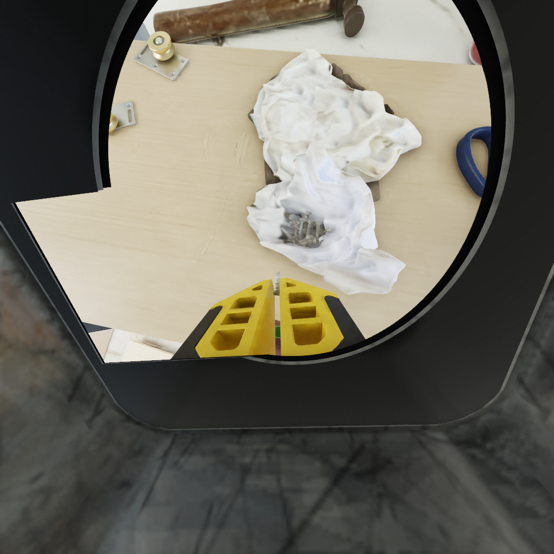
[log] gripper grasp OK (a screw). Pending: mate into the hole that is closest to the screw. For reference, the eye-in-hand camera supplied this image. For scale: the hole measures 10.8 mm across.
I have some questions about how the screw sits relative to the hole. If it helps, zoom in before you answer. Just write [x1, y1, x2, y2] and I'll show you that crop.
[230, 250, 350, 370]
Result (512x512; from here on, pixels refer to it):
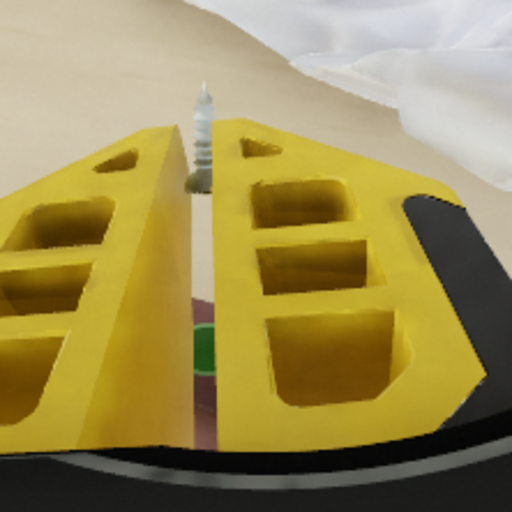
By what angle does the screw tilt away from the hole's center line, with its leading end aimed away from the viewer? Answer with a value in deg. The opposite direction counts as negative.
-11
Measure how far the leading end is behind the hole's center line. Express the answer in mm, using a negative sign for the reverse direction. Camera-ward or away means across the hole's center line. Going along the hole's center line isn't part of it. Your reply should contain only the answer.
0
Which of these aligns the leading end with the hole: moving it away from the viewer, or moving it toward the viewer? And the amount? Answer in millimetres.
0 mm
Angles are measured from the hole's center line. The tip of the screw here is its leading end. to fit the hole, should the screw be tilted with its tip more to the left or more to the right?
right
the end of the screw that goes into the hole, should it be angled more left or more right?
right
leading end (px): (205, 191)
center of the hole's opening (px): (208, 348)
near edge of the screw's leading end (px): (205, 198)
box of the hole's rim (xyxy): [175, 326, 241, 371]
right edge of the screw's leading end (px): (229, 191)
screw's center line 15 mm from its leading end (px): (204, 91)
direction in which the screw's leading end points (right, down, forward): [0.01, 0.98, 0.19]
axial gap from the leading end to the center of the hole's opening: 29 mm
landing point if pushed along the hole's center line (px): (213, 348)
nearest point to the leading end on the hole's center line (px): (199, 191)
